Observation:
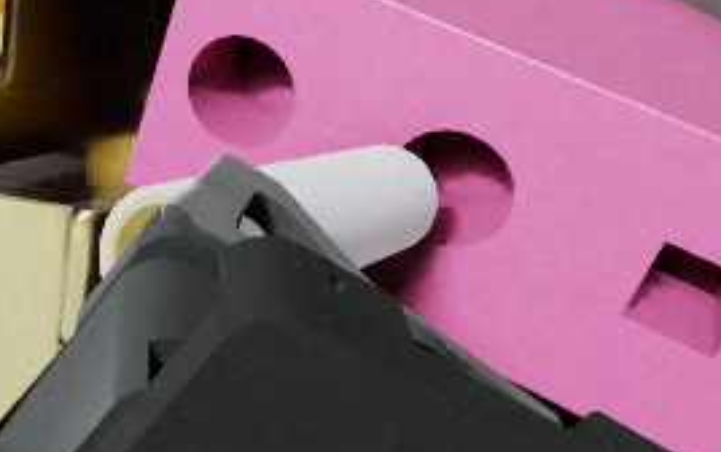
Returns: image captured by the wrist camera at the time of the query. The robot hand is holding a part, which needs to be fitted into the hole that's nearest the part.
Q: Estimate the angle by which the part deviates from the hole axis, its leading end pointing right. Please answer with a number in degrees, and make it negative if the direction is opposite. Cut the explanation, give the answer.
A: 7
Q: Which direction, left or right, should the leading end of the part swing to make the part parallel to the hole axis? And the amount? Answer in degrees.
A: 7° left
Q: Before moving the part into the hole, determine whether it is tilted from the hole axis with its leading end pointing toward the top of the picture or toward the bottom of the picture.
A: down
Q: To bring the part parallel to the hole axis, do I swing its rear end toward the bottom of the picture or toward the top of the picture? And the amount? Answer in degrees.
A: 13° down
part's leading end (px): (385, 198)
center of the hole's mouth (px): (449, 189)
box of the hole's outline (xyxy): [388, 129, 514, 246]
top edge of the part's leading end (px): (394, 145)
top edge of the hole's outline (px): (455, 130)
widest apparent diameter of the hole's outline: 129 px
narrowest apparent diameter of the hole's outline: 114 px
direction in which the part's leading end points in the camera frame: [0.54, -0.08, 0.84]
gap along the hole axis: 11.3 mm
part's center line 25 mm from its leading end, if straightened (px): (357, 233)
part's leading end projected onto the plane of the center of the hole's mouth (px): (396, 183)
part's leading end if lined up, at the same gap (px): (440, 204)
